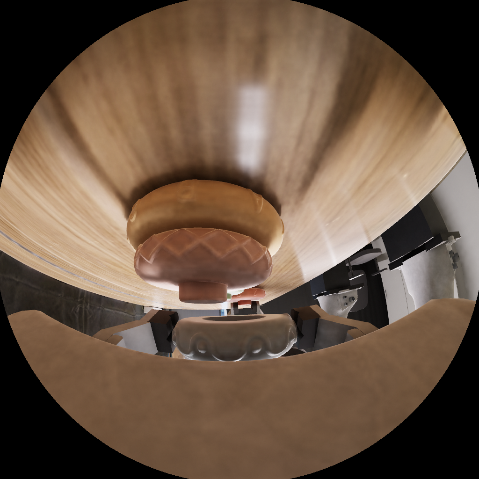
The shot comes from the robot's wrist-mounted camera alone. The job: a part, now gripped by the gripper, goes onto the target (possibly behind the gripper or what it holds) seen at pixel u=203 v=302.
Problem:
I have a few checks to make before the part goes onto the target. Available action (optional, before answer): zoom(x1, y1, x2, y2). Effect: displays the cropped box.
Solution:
zoom(150, 250, 320, 420)
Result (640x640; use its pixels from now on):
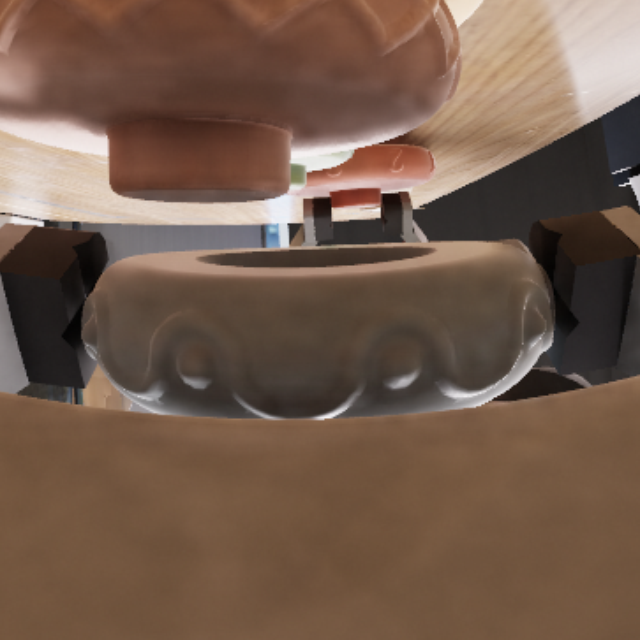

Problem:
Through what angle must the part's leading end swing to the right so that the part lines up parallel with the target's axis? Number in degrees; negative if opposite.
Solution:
0

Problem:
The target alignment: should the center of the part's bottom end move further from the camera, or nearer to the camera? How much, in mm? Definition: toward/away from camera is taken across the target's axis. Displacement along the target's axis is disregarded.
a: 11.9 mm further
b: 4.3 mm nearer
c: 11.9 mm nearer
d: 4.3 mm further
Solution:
d

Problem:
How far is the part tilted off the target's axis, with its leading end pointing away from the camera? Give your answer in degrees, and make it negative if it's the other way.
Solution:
-4

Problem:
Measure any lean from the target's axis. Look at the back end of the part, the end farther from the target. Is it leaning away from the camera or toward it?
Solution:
Away
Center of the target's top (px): (199, 197)
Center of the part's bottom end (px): (316, 256)
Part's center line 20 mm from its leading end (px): (323, 395)
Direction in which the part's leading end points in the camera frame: [-0.05, -0.93, 0.38]
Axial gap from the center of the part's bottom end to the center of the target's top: 8.9 mm
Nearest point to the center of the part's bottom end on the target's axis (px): (201, 258)
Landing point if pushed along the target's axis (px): (312, 192)
